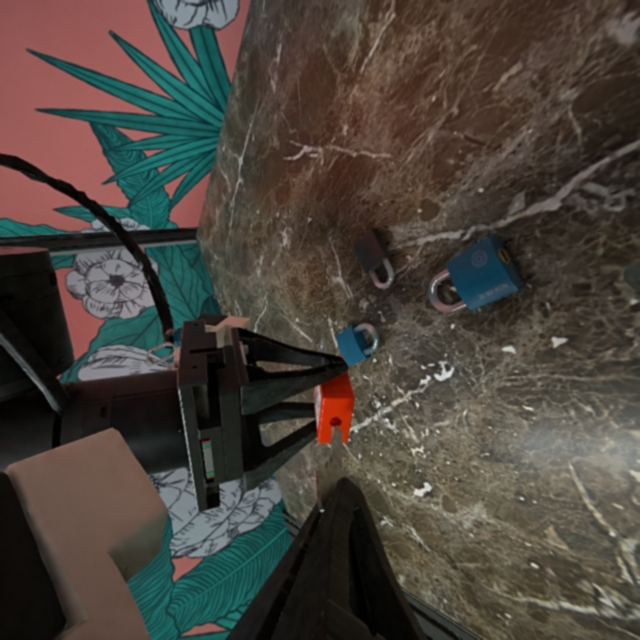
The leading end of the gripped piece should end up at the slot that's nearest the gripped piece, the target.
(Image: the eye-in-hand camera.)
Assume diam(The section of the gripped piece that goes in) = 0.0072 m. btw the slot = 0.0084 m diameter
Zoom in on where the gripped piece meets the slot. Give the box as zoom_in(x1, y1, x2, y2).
zoom_in(280, 380, 380, 480)
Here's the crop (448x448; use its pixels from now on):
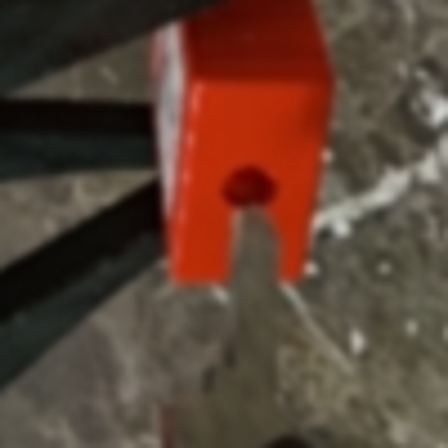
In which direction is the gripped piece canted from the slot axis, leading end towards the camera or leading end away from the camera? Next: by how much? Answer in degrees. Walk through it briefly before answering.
Leading end at (257, 213)
30 mm back along its center line: (248, 401)
If it were straight, that would be at (295, 419)
The difference has a component of 21.9 px towards the camera
At about 5.86 px/mm, that's 21.9 / 5.86 = 3.7 mm
Its rear end leans asin(3.7 / 30) = 7° that way, so its leading end points away from the camera
Answer: away, 7°
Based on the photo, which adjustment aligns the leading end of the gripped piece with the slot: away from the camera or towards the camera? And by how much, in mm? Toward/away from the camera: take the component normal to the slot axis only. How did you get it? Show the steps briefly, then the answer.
Leading end at (257, 213), slot at (251, 187)
Gap along the axis ≈ 9.8 mm
Pushed straight in, it lands at (247, 158)
Its miss has a component of 29.6 px towards the camera
Scale that way ≈ 5.27 px/mm
Offset = 29.6 / 5.27 = 5.6 mm
Answer: away, 5.6 mm
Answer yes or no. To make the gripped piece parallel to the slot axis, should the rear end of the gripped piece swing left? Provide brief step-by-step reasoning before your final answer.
Leading end at (257, 213)
30 mm back along its center line: (248, 401)
If it were straight, that would be at (295, 419)
The difference has a component of 42.2 px left
At about 8.98 px/mm, that's 42.2 / 8.98 = 4.7 mm
Its rear end leans asin(4.7 / 30) = 9° that way, so its leading end points right
Answer: no
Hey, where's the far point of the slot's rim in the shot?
(255, 209)
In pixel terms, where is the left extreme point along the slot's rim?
(221, 193)
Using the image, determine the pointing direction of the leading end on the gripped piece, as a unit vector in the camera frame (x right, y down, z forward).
[0.09, -0.36, 0.93]
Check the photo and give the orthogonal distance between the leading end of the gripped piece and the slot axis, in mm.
5.6 mm
